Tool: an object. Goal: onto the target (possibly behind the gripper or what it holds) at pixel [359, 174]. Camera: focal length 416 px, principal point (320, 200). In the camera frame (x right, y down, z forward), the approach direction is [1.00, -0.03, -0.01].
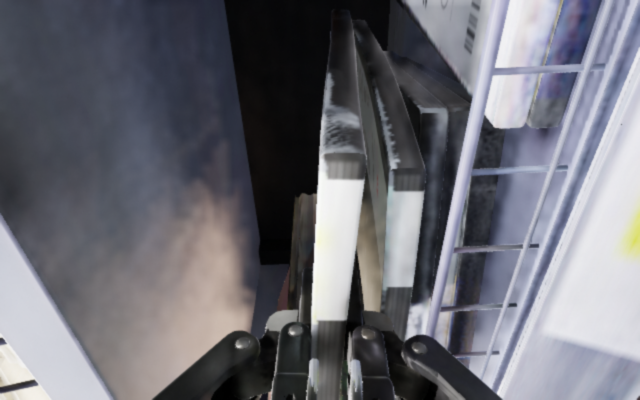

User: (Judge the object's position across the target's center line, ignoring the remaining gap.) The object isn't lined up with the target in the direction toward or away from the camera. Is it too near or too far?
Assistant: Too near

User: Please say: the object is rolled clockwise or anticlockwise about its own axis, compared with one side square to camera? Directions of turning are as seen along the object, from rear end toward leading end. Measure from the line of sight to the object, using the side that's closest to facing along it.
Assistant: Clockwise

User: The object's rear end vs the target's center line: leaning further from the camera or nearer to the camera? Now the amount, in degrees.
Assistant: Further, 1°

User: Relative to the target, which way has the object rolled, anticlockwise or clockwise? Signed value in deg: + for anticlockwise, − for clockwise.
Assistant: 0

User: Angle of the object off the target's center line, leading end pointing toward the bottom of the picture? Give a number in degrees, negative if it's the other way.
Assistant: 5

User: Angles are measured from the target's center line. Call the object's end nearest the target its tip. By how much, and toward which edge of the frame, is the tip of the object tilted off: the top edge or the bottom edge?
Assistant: 5° toward the bottom edge
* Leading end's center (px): (347, 183)
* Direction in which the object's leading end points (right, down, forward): [1.00, 0.05, -0.02]
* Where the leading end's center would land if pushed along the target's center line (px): (364, 182)
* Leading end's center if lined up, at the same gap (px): (344, 175)
